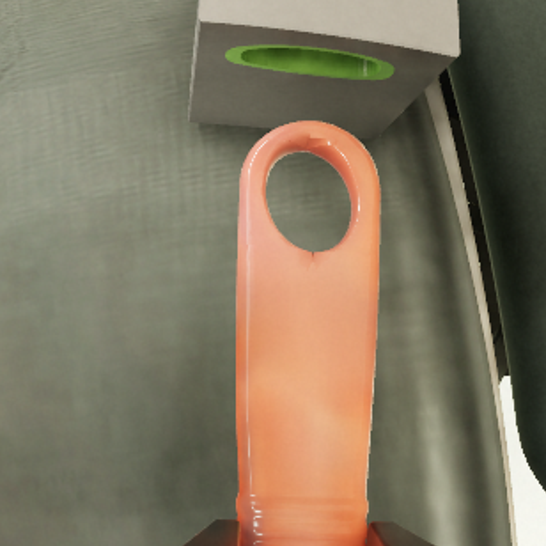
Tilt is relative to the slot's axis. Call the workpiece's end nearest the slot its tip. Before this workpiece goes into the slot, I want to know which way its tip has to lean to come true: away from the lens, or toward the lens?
Toward the lens

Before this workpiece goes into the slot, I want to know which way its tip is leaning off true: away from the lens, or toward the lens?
Away from the lens

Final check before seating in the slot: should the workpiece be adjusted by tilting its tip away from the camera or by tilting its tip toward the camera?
It should be adjusted by tilting its tip 4° toward the camera.

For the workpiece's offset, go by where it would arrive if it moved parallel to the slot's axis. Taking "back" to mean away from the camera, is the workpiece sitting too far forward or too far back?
too far forward

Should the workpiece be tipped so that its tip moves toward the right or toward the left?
Its tip should move toward the right.

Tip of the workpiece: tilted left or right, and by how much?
Left by 3°
